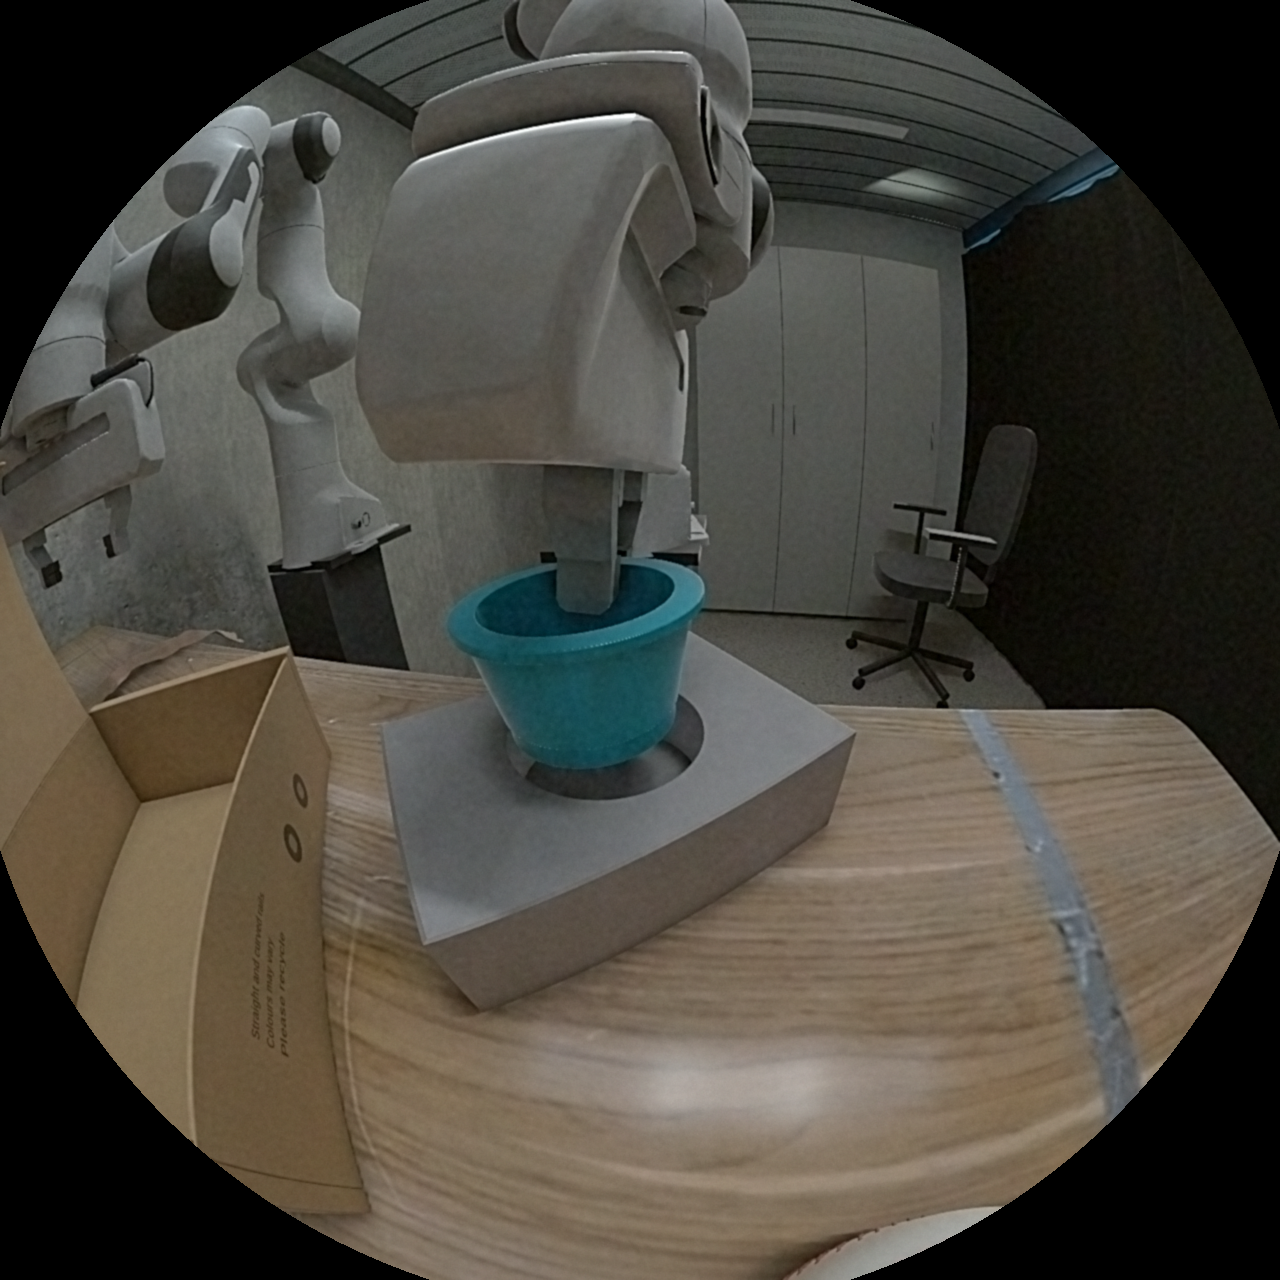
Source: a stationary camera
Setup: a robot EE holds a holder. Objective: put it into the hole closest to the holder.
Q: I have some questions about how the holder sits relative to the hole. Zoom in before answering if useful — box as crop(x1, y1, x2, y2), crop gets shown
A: crop(370, 530, 810, 970)
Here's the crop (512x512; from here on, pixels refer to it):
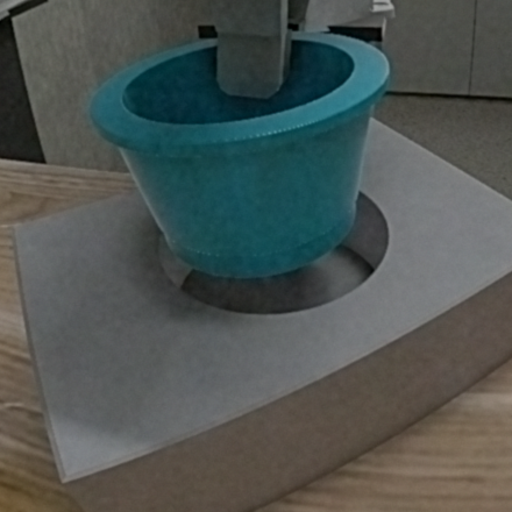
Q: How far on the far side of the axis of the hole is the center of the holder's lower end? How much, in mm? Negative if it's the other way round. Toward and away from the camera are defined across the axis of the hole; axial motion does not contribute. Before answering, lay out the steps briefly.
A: Leading end at [259, 214], hole at [272, 231]
Gap along the axis ≈ 3.2 mm
Pushed straight in, it lands at [260, 223]
Its miss has a component of 8.8 px to the far side
Scale that way ≈ 2.09 px/mm
Offset = 8.8 / 2.09 = 4.2 mm
Final answer: 4.2
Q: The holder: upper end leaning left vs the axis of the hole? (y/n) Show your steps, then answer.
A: Leading end at [259, 214]
30 mm back along its center line: [243, 118]
If it were straight, that would be at [250, 119]
The difference has a component of 6.4 px left
At about 3.87 px/mm, that's 6.4 / 3.87 = 1.7 mm
Its upper end leans asin(1.7 / 30) = 3° that way, so its leading end points right
Final answer: yes
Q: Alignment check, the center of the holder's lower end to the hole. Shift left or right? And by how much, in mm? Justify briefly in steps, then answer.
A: Leading end at [259, 214], hole at [272, 231]
Gap along the axis ≈ 3.2 mm
Pushed straight in, it lands at [260, 223]
Its miss has a component of 11.7 px left
Scale that way ≈ 3.52 px/mm
Offset = 11.7 / 3.52 = 3.3 mm
Final answer: 3.3 mm right
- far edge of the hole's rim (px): [266, 172]
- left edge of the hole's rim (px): [159, 240]
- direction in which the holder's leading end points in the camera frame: [0.09, 0.90, 0.43]
